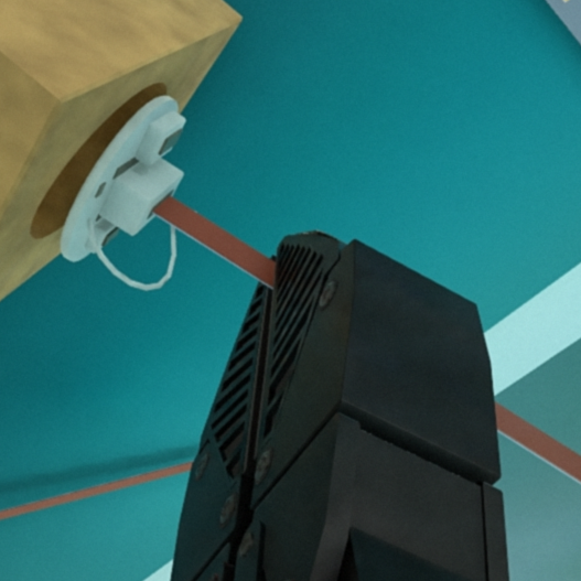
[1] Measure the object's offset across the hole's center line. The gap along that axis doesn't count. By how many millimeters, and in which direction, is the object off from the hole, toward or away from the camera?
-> 2.3 mm away from the camera
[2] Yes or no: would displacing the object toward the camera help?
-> Yes
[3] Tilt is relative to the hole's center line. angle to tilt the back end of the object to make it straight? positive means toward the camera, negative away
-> -3°
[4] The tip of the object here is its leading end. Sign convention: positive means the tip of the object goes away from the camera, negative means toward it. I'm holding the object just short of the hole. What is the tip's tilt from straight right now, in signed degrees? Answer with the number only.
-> 3
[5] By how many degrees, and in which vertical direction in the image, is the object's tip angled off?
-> 7° down
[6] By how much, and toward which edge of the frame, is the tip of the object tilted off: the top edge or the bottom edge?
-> 7° toward the bottom edge
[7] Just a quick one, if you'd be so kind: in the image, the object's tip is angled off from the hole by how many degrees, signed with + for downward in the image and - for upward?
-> +7°
